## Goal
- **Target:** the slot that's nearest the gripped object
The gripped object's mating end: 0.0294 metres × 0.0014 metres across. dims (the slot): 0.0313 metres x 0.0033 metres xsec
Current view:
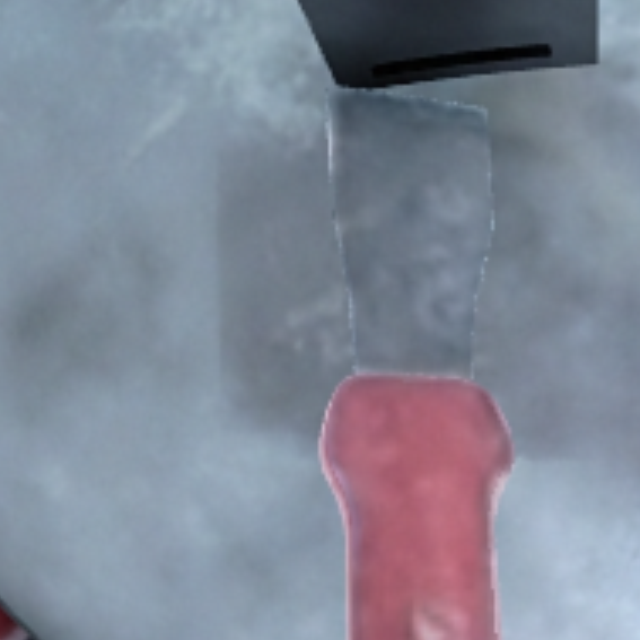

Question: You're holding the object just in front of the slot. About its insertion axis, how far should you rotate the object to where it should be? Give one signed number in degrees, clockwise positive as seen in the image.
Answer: -26.2°
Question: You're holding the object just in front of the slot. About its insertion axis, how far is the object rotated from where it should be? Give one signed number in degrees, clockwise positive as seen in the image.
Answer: +26.2°
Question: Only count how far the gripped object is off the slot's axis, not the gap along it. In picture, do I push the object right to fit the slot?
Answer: Yes
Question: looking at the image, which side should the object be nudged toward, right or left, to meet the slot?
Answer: right
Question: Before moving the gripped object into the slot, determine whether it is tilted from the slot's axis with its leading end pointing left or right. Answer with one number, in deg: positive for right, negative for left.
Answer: -0.6
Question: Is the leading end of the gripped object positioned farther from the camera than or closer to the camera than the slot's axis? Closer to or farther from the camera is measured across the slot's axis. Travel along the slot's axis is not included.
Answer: Farther
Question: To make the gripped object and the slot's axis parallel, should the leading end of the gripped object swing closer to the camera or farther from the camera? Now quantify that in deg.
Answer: 2.5° farther
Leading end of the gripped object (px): (407, 95)
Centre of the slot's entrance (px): (460, 59)
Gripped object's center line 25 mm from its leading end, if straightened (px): (410, 210)
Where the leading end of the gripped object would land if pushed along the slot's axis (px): (407, 83)
